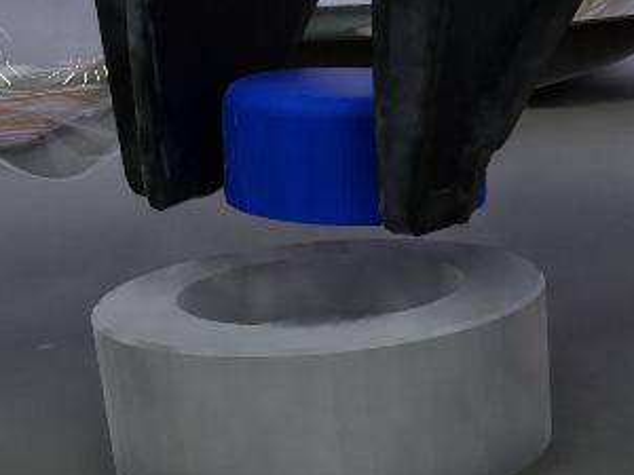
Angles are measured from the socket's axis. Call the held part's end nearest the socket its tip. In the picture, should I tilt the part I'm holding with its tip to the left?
No
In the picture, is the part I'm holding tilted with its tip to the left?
Yes
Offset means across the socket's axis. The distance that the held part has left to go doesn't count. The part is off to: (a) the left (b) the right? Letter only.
b
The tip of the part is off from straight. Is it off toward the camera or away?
away
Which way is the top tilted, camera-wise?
Toward the camera.
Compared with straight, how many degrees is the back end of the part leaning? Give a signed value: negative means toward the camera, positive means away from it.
-2°
